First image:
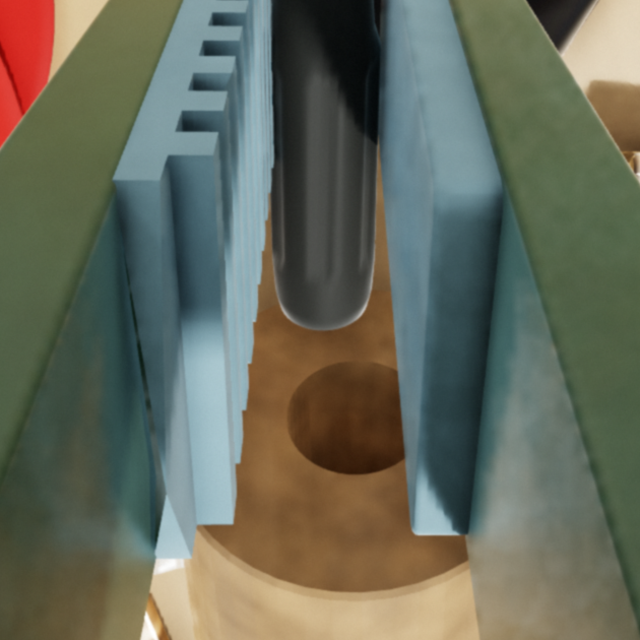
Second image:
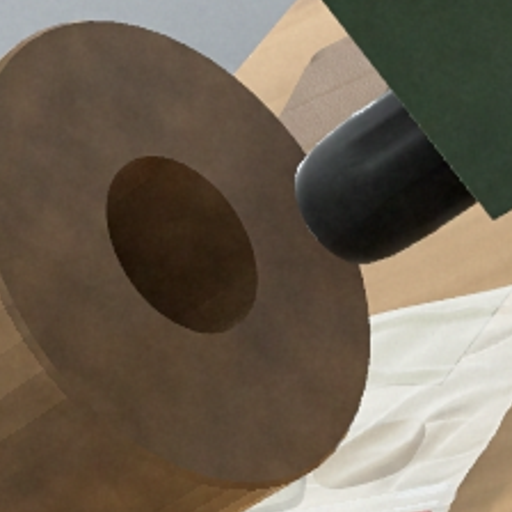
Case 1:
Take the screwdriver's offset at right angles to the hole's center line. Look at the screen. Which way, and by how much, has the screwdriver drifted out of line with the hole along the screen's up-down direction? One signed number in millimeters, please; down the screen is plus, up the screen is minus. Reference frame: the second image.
+4.5 mm

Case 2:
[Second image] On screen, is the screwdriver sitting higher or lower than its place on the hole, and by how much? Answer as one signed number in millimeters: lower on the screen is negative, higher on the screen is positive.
-4.5 mm

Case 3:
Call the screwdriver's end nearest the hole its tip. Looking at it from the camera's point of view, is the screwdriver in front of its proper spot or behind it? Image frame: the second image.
behind

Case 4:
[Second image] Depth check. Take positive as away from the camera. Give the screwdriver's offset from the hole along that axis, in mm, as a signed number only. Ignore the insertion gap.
+3.7

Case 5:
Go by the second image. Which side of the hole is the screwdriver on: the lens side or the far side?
the far side
